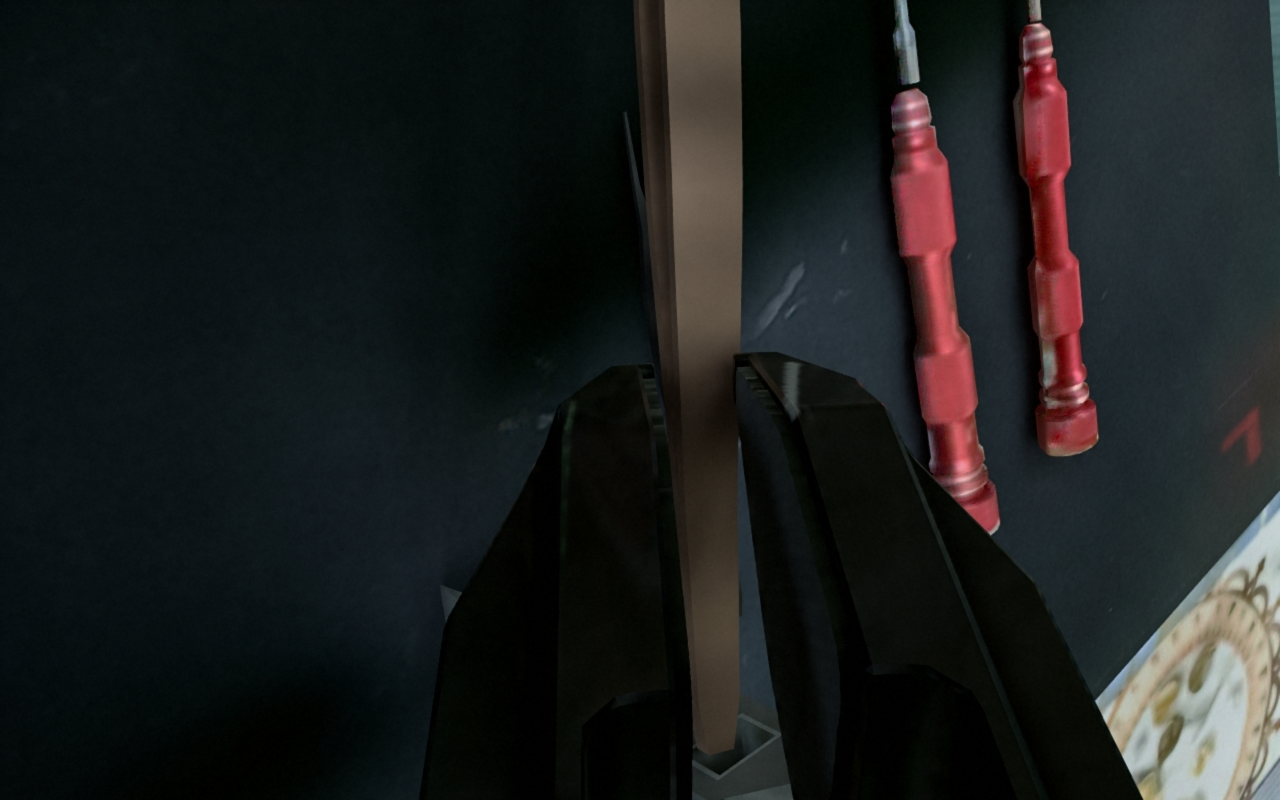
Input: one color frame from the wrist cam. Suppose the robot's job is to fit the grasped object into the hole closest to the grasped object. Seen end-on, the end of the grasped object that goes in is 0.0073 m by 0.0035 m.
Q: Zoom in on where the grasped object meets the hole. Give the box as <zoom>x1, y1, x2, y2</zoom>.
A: <zoom>540, 450, 890, 800</zoom>
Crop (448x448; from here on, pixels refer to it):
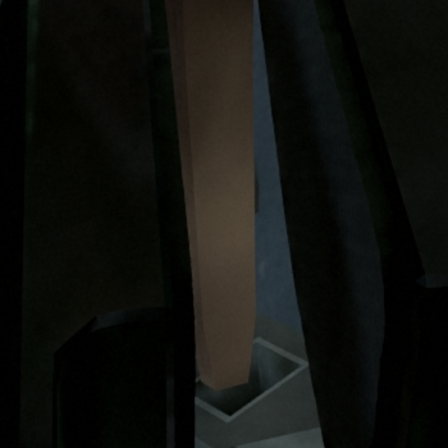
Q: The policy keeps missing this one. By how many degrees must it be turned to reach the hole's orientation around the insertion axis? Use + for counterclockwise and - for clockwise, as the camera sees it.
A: 13°
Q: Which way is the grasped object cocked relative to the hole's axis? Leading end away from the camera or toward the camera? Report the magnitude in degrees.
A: 14° toward
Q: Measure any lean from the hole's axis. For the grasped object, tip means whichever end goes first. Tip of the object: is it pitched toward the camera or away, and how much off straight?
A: Toward, 14°
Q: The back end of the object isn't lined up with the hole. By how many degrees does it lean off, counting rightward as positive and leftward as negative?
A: +2°
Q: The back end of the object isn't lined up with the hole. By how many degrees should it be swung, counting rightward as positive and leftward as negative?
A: -2°
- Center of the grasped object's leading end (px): [224, 381]
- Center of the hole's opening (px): [243, 377]
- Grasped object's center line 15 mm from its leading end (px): [217, 207]
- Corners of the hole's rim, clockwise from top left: [184, 390], [256, 342], [301, 365], [229, 416]
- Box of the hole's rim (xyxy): [184, 342, 301, 416]
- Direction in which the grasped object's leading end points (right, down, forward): [0.04, 1.00, 0.04]
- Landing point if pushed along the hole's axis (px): [225, 395]
